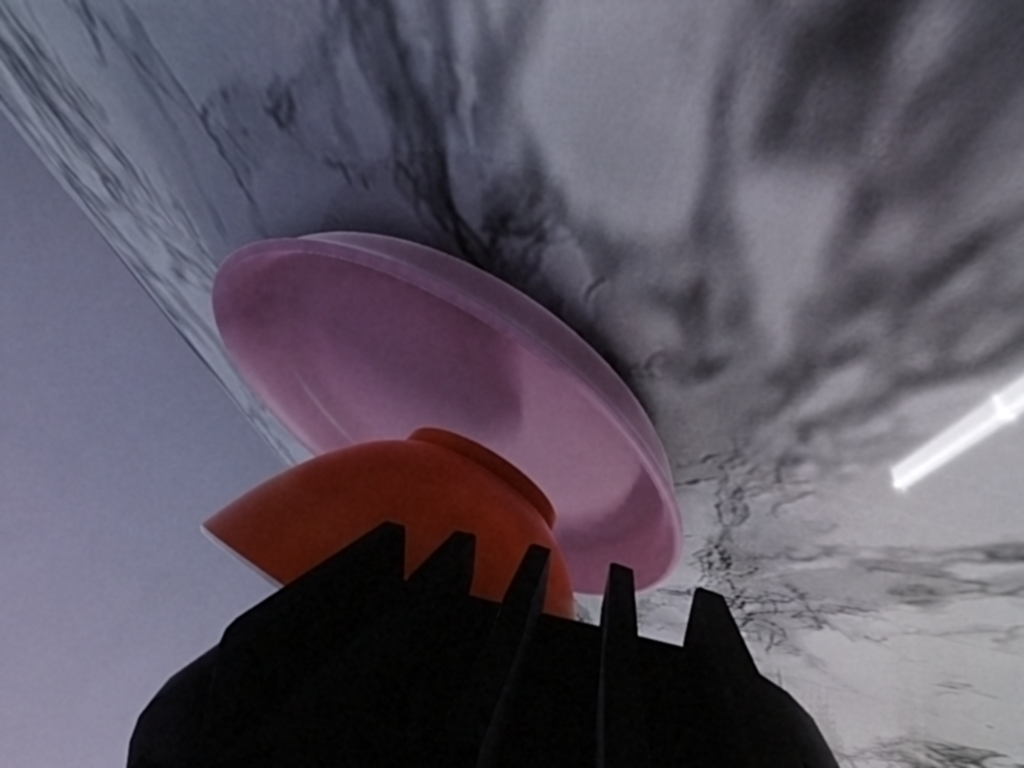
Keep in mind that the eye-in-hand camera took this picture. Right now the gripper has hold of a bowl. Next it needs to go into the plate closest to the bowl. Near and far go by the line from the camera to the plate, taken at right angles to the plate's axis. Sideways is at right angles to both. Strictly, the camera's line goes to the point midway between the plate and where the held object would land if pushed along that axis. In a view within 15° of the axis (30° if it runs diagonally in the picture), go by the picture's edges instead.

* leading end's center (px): (479, 482)
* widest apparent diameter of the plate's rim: 528 px
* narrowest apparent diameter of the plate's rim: 209 px
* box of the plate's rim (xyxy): [217, 252, 672, 594]
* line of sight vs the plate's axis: 70°
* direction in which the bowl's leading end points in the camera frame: [0.47, -0.71, 0.53]
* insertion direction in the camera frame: [0.44, -0.69, 0.57]
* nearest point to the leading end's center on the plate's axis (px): (420, 473)
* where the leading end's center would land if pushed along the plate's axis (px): (484, 473)
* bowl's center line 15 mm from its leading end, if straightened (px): (458, 518)
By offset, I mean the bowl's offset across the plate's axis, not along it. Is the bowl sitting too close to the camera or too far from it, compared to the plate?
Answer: Too close
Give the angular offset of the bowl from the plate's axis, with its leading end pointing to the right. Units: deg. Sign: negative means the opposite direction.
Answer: 1
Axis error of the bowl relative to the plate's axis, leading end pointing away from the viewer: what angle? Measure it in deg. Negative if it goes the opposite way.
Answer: -3
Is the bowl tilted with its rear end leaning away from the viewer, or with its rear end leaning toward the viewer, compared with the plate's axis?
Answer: away
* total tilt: 3°
